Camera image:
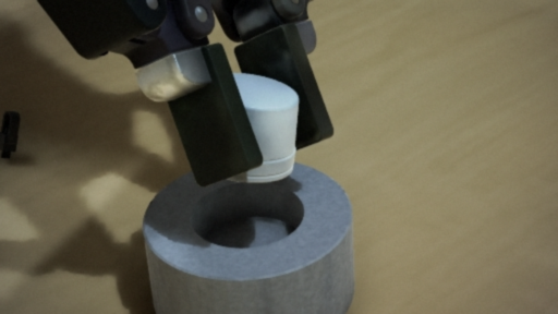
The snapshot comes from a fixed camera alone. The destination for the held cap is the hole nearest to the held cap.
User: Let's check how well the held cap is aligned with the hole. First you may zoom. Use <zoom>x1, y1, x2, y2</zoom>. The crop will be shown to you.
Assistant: <zoom>120, 50, 360, 290</zoom>
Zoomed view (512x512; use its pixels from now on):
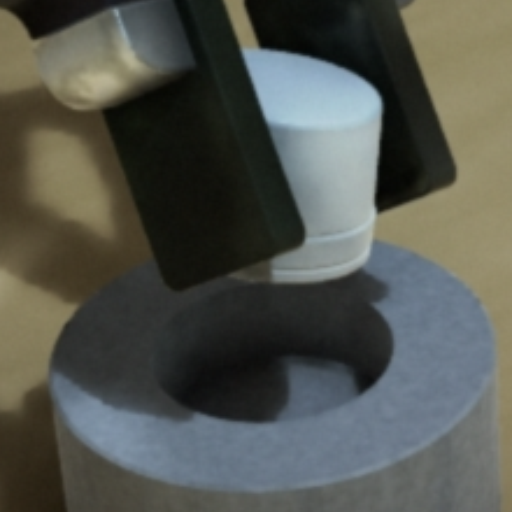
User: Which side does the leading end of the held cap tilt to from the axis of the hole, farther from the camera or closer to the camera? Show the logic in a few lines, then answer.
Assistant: If it were straight, the held cap would be seen about 57° from end-on
It's seen about 67° from end-on
Its back end leans 67 - 57 = 10° farther from the camera, so its leading end points closer to the camera
Final answer: closer
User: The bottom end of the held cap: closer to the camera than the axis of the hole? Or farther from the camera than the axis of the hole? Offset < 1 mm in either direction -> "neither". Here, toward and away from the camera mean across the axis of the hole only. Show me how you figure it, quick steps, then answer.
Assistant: Leading end at (255, 235), hole at (271, 349)
Gap along the axis ≈ 21.4 mm
Pushed straight in, it lands at (266, 358)
Its miss has a component of 8.6 px closer to the camera
Scale that way ≈ 3.91 px/mm
Offset = 8.6 / 3.91 = 2.2 mm
Final answer: closer
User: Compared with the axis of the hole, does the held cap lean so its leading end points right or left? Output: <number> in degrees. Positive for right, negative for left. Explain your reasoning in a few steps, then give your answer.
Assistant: Leading end at (255, 235)
20 mm back along its center line: (276, 105)
If it were straight, that would be at (244, 114)
The difference has a component of 32.4 px right
At about 7.2 px/mm, that's 32.4 / 7.2 = 4.5 mm
Its back end leans asin(4.5 / 20) = 13° that way, so its leading end points left
Final answer: -13
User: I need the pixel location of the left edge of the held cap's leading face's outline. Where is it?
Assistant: (141, 221)
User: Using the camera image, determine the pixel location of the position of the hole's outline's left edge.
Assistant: (149, 360)
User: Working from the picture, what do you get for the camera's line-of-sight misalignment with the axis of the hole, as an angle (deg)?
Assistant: 55
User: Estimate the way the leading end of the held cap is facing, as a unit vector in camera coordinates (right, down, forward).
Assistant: [-0.16, 0.91, 0.38]
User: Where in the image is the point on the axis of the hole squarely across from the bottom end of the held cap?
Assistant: (261, 227)
